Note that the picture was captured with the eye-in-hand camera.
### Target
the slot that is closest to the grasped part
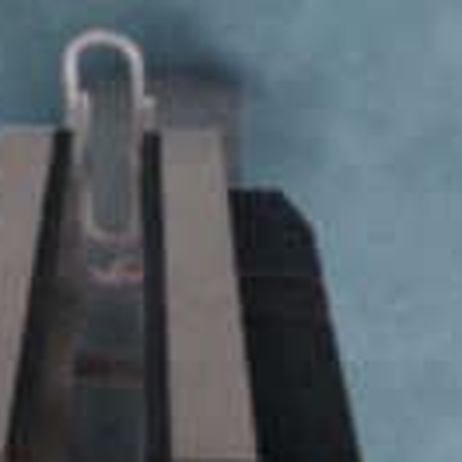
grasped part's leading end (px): (111, 283)
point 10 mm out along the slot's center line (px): (111, 292)
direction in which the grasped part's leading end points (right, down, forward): [0.05, 0.86, 0.51]
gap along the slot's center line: 11 mm
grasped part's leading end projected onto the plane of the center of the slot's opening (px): (115, 363)
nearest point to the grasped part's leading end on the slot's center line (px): (111, 288)

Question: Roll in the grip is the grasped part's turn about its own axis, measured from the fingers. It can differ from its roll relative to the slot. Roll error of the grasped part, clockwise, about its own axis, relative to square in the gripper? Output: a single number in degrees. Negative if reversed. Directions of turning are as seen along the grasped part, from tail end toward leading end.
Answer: 8

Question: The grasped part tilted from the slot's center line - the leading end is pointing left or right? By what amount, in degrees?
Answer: left, 1°

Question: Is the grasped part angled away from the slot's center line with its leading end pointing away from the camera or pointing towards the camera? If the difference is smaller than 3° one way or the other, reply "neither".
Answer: neither

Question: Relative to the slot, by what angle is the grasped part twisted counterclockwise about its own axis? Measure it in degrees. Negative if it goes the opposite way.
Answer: -4
